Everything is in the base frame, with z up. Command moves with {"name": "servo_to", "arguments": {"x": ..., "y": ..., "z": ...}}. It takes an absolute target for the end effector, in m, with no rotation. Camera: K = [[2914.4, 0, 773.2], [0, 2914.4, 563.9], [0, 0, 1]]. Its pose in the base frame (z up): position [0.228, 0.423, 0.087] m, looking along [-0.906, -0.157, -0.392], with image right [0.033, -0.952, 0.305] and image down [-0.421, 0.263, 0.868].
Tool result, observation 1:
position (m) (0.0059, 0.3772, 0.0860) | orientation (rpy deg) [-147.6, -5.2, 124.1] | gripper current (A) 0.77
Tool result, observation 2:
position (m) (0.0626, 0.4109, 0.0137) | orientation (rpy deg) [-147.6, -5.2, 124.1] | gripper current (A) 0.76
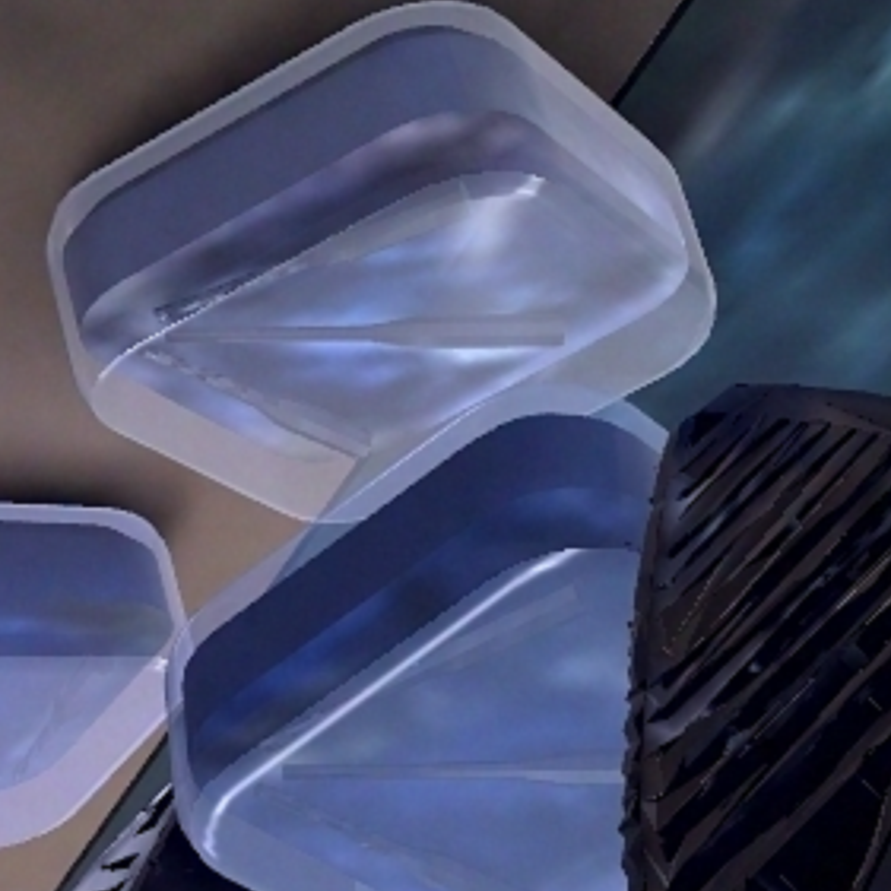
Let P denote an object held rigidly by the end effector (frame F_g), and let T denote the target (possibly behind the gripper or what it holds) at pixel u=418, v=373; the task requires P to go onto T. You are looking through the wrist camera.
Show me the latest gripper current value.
0.76 A

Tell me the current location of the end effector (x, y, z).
(0.0626, 0.4109, 0.0137)

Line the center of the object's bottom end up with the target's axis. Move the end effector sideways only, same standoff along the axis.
{"name": "servo_to", "arguments": {"x": 0.0594, "y": 0.4123, "z": 0.0137}}
